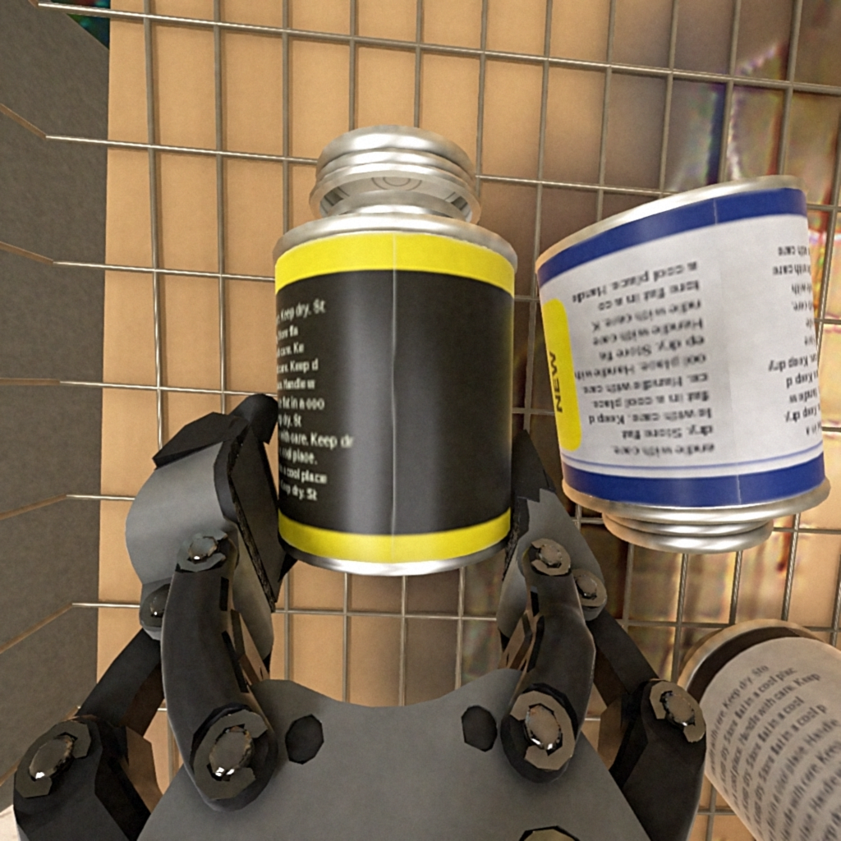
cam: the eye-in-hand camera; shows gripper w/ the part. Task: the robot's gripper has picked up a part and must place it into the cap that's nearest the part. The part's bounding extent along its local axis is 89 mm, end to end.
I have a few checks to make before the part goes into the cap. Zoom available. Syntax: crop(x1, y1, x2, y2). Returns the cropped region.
crop(140, 130, 630, 620)
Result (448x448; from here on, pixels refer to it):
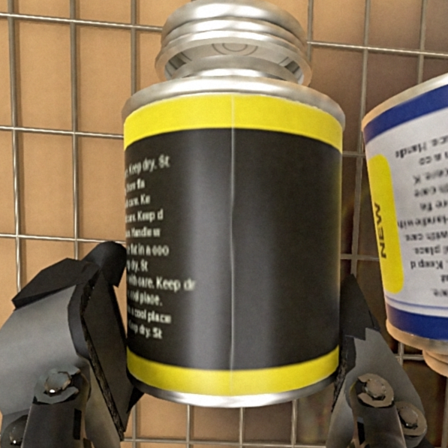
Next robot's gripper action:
It's lined up and straight, so slide it straight in.
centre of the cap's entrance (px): [234, 79]
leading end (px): [235, 88]
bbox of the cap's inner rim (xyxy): [163, 42, 303, 105]
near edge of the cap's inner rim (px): [234, 42]
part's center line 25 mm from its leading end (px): [235, 168]
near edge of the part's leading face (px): [235, 54]
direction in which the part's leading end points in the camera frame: [0.00, -1.00, -0.05]
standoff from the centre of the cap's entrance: 2.8 mm
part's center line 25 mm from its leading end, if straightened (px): [234, 168]
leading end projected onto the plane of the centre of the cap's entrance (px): [235, 79]
